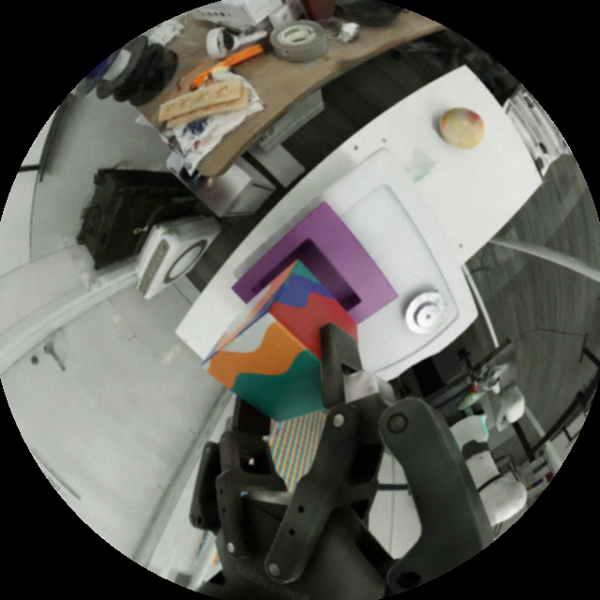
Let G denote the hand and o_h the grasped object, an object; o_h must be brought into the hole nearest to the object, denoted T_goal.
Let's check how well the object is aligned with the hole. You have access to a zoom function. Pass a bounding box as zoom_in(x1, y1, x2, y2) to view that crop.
zoom_in(160, 200, 370, 410)
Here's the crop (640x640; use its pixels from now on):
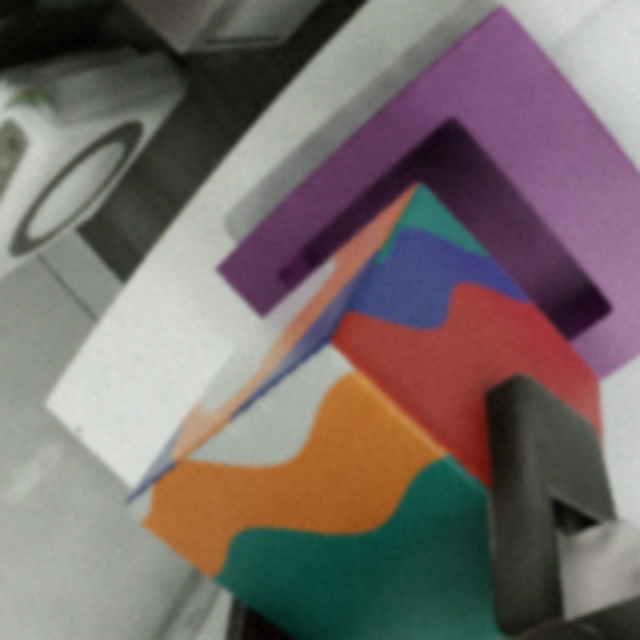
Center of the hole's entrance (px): [440, 290]
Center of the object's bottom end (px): [416, 356]
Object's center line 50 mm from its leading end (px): [357, 531]
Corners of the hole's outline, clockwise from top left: [274, 272], [452, 114], [615, 310], [430, 434]
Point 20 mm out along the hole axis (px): [429, 325]
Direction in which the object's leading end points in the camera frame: [0.17, -0.49, 0.86]
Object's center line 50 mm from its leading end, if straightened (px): [362, 511]
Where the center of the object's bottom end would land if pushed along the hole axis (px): [434, 304]
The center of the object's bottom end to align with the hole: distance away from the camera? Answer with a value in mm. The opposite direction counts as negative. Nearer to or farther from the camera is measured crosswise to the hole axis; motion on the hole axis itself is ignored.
-4
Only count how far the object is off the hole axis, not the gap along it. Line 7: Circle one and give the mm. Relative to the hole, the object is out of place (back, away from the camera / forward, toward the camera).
Back, away from the camera, 4 mm
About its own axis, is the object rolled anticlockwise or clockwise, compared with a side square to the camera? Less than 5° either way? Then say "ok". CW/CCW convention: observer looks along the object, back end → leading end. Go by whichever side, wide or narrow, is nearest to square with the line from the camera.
Clockwise
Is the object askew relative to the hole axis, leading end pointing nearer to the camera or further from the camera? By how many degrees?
Nearer, 5.4°
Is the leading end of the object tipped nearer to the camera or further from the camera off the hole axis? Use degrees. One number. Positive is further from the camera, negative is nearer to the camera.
-5.4
